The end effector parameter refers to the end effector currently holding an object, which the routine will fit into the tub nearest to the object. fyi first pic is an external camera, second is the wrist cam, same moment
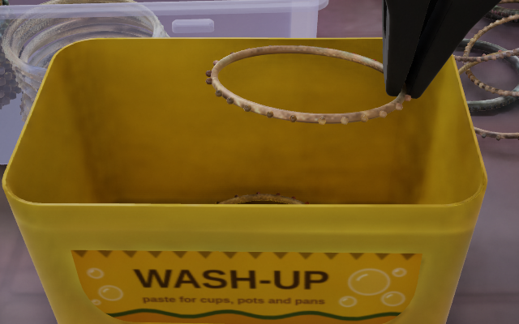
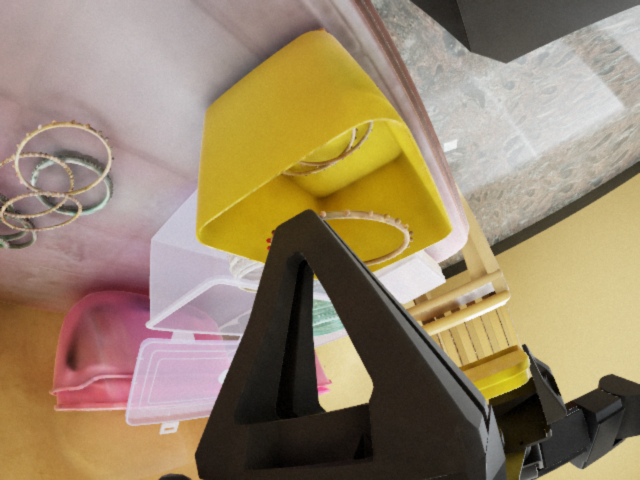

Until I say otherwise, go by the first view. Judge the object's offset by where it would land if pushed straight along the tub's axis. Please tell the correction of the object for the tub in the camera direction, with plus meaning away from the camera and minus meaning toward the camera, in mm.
-1.5 mm
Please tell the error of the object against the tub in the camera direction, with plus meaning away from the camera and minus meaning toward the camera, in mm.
+1.5 mm
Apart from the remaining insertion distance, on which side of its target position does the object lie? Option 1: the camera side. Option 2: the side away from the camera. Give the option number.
2
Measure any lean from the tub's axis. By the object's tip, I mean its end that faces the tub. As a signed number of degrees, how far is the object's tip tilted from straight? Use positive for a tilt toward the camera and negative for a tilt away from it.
+13°
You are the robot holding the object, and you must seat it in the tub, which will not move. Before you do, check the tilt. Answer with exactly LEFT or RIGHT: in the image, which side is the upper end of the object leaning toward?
RIGHT
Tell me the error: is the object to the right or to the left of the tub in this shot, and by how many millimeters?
To the right, 17.8 millimeters
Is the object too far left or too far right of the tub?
right
